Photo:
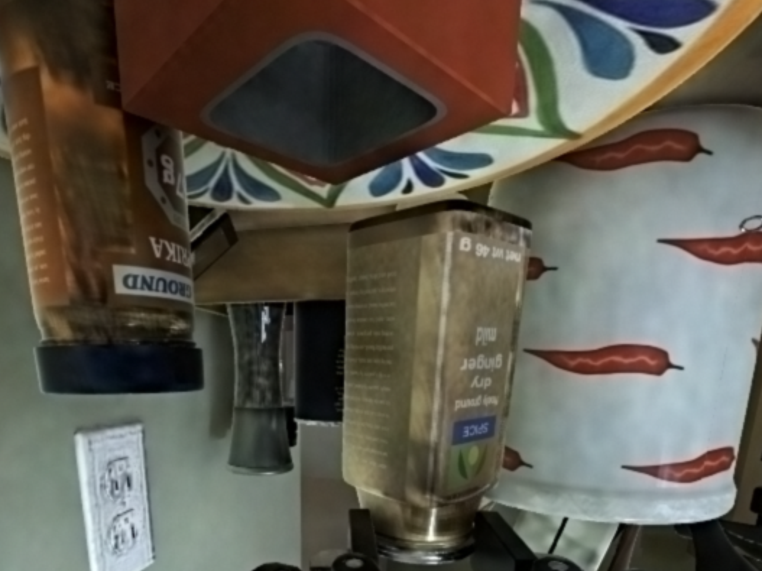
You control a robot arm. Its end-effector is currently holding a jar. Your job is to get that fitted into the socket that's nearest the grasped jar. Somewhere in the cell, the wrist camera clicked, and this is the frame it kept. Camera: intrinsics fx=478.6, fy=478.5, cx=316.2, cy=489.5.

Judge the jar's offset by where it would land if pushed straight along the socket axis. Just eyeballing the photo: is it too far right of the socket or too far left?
It's too far right.
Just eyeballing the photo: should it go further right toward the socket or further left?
It should go further left.
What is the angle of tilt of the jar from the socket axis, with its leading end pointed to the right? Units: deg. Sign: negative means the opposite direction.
1
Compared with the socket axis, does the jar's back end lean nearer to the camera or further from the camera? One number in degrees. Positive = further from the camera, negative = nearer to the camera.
4
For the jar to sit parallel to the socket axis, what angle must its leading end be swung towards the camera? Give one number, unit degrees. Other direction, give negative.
-4
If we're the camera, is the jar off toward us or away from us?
away from us
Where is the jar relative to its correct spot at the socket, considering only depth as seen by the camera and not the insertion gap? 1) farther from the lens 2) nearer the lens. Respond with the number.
1
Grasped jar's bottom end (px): [439, 222]
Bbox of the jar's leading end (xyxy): [339, 193, 541, 241]
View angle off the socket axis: 66°
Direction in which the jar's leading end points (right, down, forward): [0.01, -0.95, -0.30]
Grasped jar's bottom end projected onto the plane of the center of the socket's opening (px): [443, 150]
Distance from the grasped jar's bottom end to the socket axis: 40.7 mm
